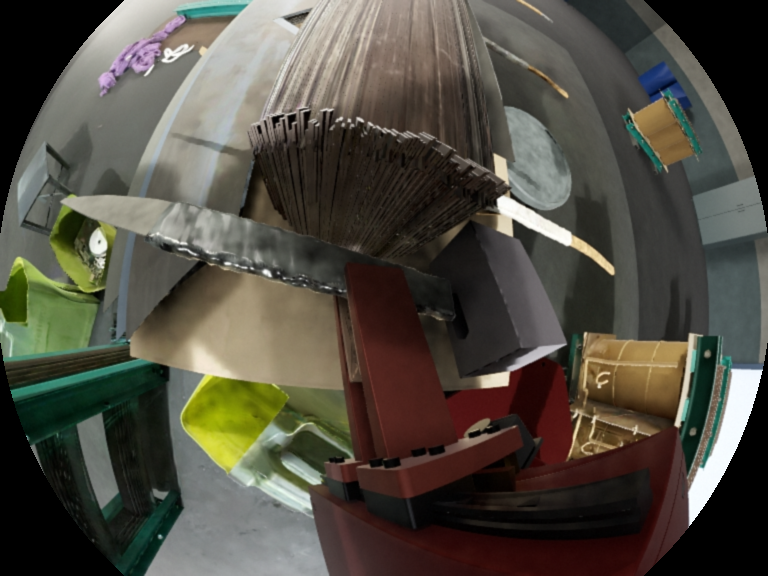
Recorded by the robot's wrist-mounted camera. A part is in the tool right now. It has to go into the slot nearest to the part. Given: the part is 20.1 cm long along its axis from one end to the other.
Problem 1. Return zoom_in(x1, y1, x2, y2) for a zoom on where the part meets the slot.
zoom_in(210, 100, 500, 390)
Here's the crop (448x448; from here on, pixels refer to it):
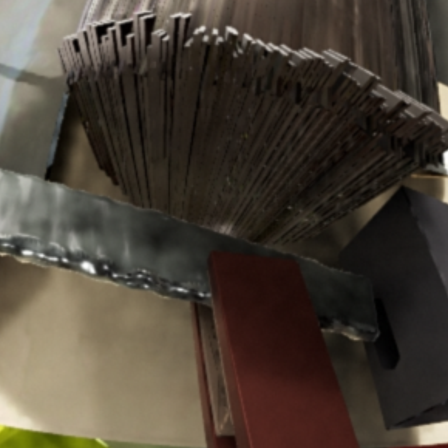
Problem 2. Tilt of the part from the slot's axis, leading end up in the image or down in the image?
down
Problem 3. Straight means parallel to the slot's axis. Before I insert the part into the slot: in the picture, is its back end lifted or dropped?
Lifted
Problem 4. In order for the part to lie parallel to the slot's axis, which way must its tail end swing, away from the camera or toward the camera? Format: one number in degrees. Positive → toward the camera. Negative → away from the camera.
6
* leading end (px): (372, 310)
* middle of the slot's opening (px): (381, 334)
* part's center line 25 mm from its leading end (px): (299, 289)
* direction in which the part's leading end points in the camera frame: [0.91, 0.25, 0.34]
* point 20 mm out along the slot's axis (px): (328, 330)
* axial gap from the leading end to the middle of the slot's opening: 3.7 mm
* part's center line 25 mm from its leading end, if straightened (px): (302, 301)
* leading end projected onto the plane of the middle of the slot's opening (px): (381, 311)
